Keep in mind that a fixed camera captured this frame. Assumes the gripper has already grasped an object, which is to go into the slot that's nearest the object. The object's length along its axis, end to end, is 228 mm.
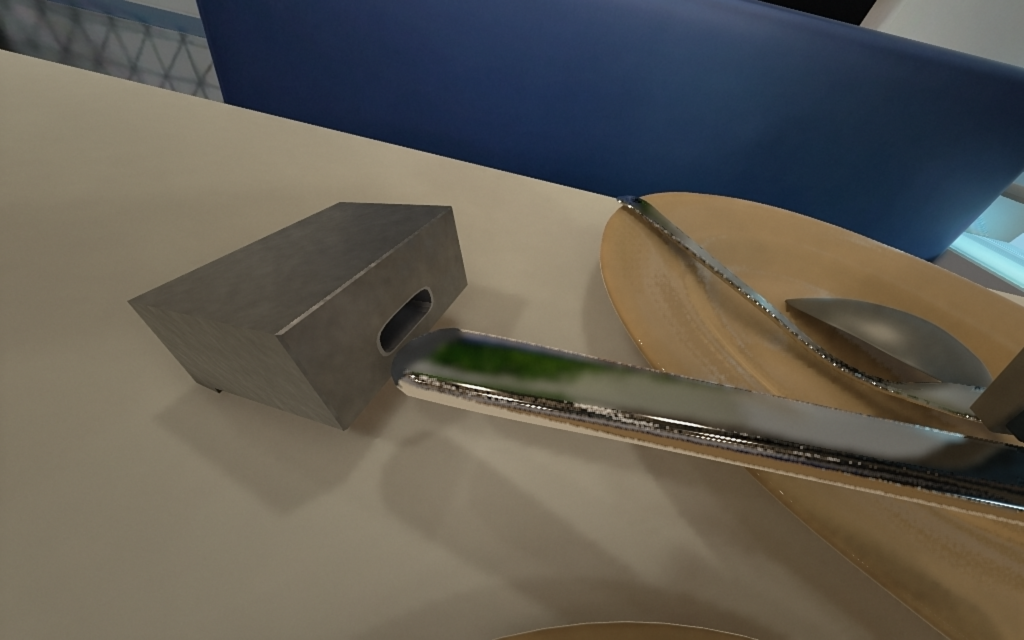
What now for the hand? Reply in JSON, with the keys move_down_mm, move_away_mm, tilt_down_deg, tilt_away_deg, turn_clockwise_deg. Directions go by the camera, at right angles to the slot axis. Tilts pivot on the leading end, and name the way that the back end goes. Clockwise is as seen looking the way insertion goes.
{"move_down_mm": -7.6, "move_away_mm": 9.3, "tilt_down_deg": 0, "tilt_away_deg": 1, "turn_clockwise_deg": 0}
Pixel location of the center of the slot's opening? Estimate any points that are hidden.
(408, 317)
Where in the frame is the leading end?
(405, 351)
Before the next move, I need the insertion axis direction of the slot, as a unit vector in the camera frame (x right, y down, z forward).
[-0.94, -0.14, 0.32]
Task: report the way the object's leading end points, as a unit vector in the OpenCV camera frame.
[-0.93, -0.15, 0.33]
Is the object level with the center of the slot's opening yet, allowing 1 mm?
No
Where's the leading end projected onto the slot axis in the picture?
(436, 322)
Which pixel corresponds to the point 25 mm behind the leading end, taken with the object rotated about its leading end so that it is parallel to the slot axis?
(518, 375)
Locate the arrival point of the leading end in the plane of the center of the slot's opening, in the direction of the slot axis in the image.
(374, 345)
